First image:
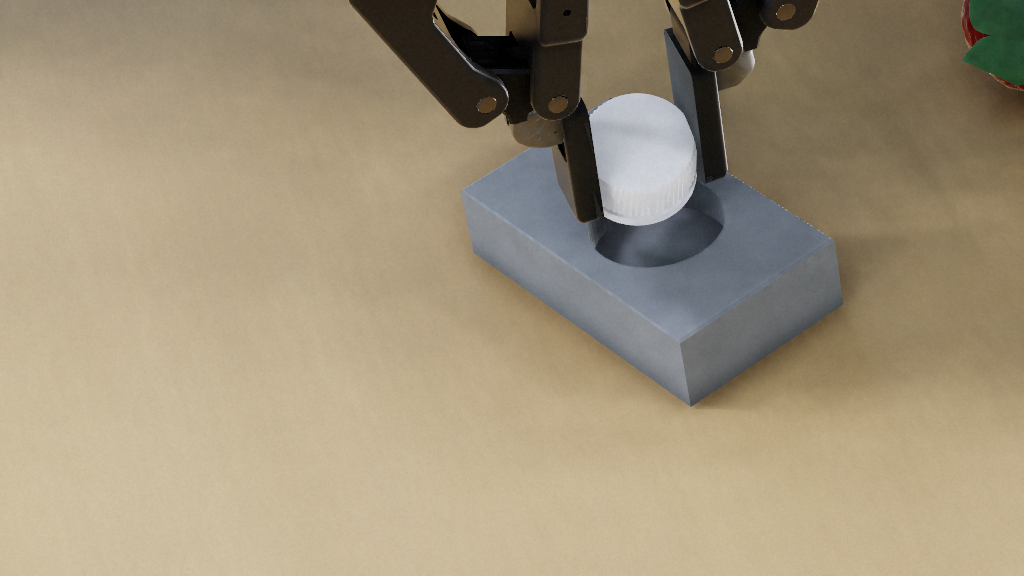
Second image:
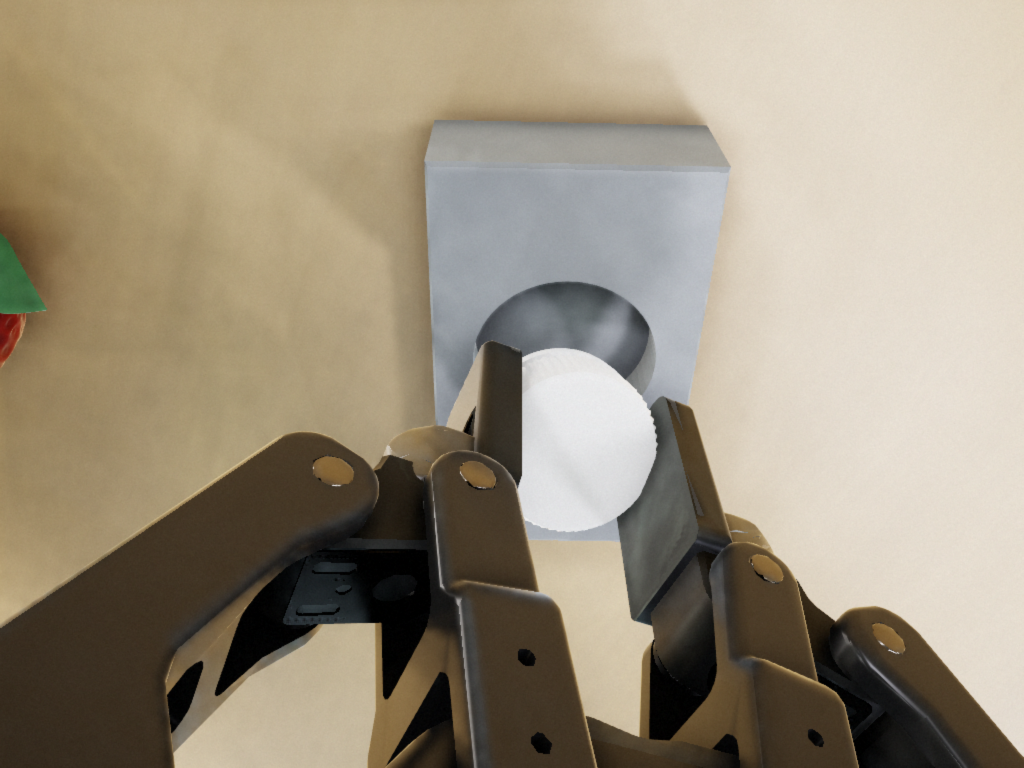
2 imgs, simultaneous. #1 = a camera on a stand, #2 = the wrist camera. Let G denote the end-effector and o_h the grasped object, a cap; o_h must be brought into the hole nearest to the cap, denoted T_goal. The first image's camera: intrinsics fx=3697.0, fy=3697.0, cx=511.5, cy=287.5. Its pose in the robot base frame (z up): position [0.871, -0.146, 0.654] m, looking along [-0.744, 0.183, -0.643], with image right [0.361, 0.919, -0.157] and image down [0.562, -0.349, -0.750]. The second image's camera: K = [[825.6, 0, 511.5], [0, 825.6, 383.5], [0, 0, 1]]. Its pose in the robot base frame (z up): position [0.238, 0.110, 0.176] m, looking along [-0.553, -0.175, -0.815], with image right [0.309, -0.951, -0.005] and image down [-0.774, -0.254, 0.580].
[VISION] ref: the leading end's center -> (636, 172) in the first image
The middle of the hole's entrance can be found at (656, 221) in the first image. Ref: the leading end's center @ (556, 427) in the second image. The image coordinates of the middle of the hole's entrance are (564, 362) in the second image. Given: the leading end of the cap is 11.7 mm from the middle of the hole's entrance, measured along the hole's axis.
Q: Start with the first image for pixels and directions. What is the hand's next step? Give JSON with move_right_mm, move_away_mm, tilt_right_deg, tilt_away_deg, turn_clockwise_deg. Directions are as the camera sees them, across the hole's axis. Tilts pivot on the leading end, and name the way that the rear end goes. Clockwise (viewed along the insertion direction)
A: {"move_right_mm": 2.8, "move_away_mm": -7.0, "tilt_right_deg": -6, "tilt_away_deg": 24, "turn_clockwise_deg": 0}
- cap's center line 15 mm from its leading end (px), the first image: (637, 145)
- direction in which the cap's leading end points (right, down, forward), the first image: [0.01, 0.44, 0.90]
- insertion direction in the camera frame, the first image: [0.16, 0.75, 0.64]
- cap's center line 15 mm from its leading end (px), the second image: (573, 450)
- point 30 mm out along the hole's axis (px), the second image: (572, 460)
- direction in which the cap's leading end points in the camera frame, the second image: [-0.15, -0.21, 0.97]
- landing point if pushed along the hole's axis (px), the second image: (554, 391)
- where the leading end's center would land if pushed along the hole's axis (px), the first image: (642, 207)
